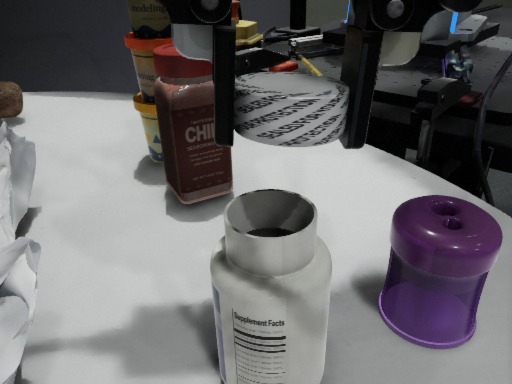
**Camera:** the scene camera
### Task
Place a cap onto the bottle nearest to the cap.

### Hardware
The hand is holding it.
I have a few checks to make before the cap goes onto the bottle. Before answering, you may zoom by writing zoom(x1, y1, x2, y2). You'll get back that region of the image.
zoom(150, 50, 390, 290)
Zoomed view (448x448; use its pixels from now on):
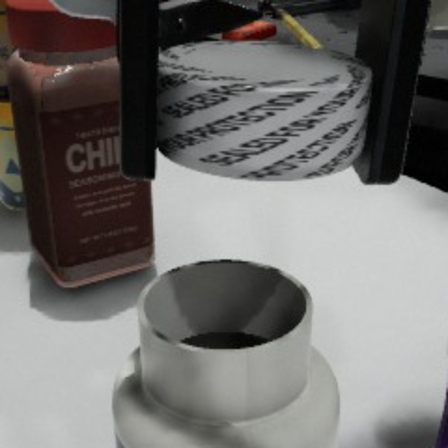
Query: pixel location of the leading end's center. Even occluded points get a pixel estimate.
x=256, y=146
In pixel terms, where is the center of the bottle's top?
x=224, y=302
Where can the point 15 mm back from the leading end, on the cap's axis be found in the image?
x=262, y=67
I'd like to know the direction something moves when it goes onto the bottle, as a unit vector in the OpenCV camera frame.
[0.02, 0.87, 0.49]
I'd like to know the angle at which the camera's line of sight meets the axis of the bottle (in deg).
58°
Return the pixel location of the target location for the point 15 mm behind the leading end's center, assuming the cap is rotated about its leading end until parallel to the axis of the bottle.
x=257, y=68
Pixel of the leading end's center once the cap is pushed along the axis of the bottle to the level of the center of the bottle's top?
x=255, y=266
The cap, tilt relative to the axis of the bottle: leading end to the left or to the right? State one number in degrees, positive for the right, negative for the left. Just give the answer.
-3
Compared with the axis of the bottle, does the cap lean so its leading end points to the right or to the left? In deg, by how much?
Left, 3°
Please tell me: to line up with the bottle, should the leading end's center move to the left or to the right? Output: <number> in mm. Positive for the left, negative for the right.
6.0
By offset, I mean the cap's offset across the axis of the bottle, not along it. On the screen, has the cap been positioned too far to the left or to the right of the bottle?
It has been positioned too far to the right.
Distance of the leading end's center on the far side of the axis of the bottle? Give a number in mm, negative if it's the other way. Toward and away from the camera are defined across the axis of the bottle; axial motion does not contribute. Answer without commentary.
14.0
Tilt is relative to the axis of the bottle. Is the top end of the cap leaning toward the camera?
No
